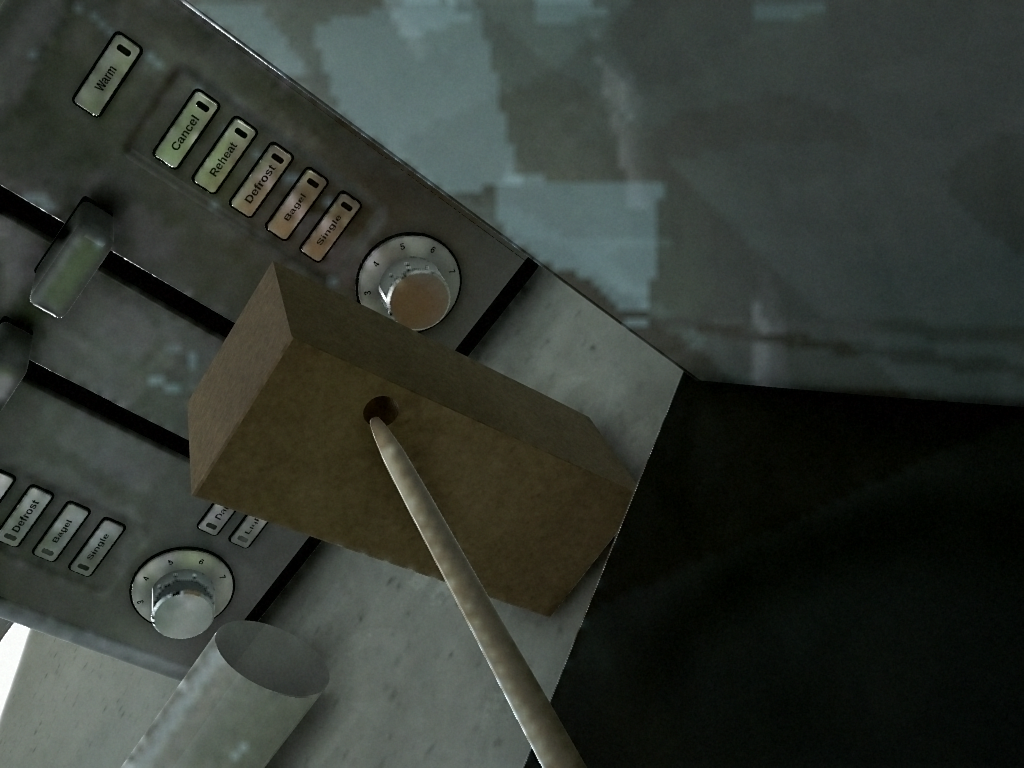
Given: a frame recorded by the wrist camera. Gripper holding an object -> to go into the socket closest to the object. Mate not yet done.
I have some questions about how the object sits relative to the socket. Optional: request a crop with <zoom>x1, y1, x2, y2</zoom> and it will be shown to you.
<zoom>330, 360, 450, 480</zoom>
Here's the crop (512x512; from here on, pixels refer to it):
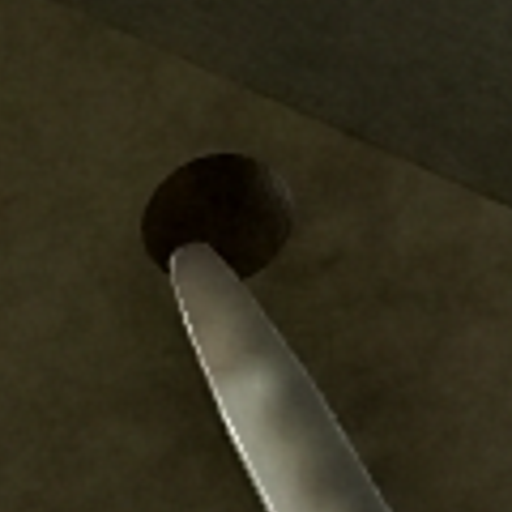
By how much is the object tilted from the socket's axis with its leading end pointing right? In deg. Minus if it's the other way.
-6
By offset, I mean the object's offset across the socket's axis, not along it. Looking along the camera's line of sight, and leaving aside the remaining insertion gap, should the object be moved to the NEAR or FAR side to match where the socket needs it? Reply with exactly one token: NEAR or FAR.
NEAR
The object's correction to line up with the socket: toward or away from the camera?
Toward
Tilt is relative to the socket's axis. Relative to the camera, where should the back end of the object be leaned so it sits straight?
Toward the camera
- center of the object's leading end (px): [188, 254]
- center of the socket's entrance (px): [218, 220]
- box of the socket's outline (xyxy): [141, 153, 294, 286]
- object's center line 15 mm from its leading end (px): [274, 412]
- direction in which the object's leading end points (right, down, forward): [-0.41, -0.53, 0.74]
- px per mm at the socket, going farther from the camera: 15.0
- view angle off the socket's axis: 33°
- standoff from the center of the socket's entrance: 1.2 mm
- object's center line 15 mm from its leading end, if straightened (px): [239, 402]
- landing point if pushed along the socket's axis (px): [184, 243]
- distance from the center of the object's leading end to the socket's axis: 2.3 mm
